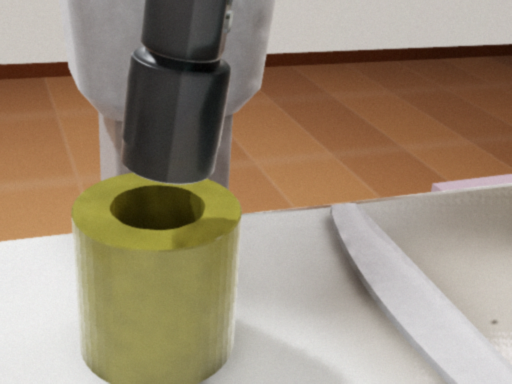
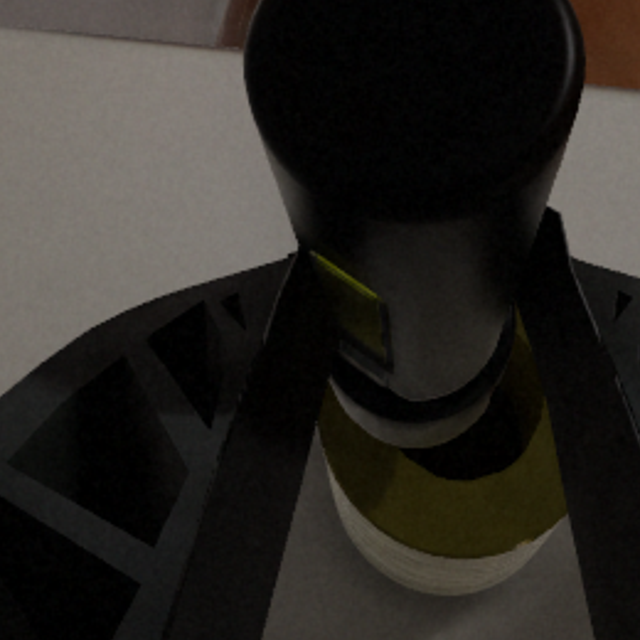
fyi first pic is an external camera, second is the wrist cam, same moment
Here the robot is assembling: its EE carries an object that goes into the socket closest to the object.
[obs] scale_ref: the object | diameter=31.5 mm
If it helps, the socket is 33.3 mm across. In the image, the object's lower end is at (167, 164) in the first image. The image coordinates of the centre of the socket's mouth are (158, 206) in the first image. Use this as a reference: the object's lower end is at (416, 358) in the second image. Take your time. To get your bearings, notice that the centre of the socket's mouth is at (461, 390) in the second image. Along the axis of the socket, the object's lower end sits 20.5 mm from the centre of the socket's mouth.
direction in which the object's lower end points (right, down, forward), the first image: [-0.18, 0.89, 0.42]
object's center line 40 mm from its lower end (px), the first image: (184, 44)
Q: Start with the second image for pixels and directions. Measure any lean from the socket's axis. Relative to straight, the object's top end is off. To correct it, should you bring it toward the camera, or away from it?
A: away
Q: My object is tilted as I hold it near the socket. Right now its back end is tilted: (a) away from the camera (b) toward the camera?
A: b
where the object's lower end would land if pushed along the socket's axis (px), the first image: (167, 219)
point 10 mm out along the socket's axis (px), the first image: (158, 180)
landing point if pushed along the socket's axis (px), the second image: (413, 390)
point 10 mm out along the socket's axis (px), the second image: (465, 375)
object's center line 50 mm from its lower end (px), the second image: (416, 287)
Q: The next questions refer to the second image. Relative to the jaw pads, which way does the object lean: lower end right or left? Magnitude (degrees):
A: 0 degrees
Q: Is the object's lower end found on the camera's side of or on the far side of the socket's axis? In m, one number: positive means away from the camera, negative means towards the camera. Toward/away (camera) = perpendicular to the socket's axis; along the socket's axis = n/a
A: -0.0015
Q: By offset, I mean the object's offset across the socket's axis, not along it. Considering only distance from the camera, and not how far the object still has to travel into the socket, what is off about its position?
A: It is too close to the camera
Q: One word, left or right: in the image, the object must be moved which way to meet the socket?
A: right
